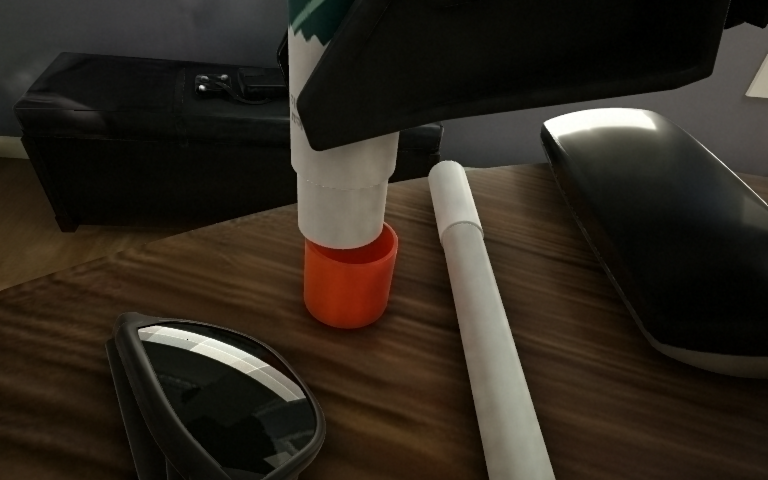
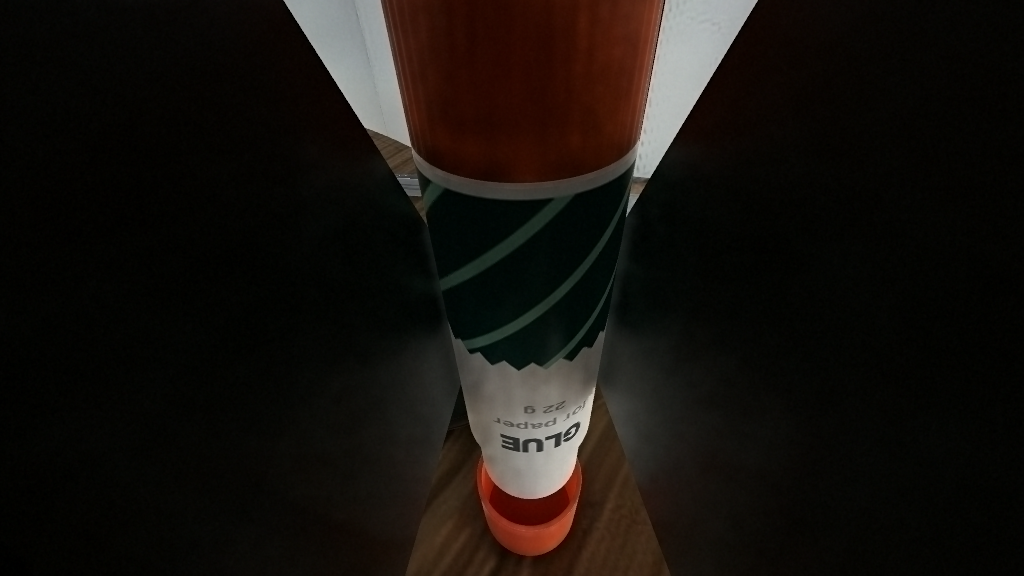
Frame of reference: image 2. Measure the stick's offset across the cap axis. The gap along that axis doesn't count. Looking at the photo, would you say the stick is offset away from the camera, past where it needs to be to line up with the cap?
Yes
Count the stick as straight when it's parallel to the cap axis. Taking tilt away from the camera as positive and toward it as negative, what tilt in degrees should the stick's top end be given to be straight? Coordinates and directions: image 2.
-2.1°
